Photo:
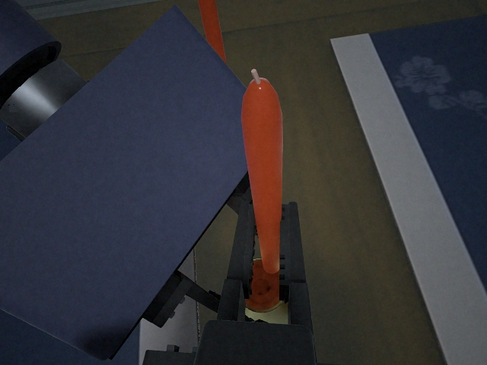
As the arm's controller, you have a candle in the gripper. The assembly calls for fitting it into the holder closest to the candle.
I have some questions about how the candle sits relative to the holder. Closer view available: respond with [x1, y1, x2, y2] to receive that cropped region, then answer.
[200, 190, 330, 320]
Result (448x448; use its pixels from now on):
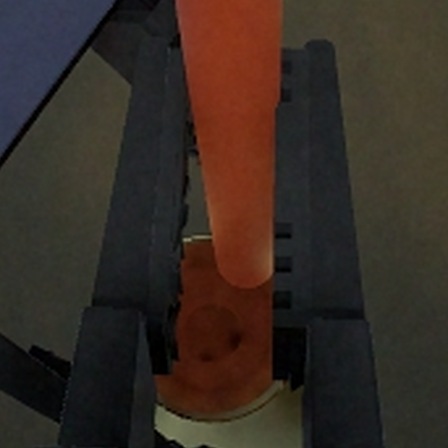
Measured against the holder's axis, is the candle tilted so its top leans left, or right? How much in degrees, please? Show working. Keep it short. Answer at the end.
Lower end at (245, 259)
50 mm back along its center line: (240, 182)
If it were straight, that would be at (242, 185)
The difference has a component of 1.5 px left
At about 6.53 px/mm, that's 1.5 / 6.53 = 0.2 mm
Its top leans asin(0.2 / 50) = 0° that way
Answer: 0°
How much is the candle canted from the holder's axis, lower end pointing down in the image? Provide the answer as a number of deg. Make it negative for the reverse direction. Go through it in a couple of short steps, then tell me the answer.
Lower end at (245, 259)
50 mm back along its center line: (240, 182)
If it were straight, that would be at (242, 185)
The difference has a component of 3.3 px up in the image
At about 6.36 px/mm, that's 3.3 / 6.36 = 0.5 mm
Its top leans asin(0.5 / 50) = 1° that way, so its lower end points down in the image
Answer: 1
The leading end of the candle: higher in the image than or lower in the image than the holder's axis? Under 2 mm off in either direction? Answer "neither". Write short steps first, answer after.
Lower end at (245, 259), holder at (210, 323)
Gap along the axis ≈ 2.3 mm
Pushed straight in, it lands at (246, 261)
Its miss has a component of 61.3 px up in the image
Scale that way ≈ 5.27 px/mm
Offset = 61.3 / 5.27 = 11.6 mm
Answer: higher
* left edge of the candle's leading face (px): (216, 259)
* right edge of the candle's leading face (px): (275, 258)
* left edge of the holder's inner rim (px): (130, 325)
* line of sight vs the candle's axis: 13°
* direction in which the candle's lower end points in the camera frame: [0.09, 0.47, 0.88]
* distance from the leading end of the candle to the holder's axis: 13.8 mm
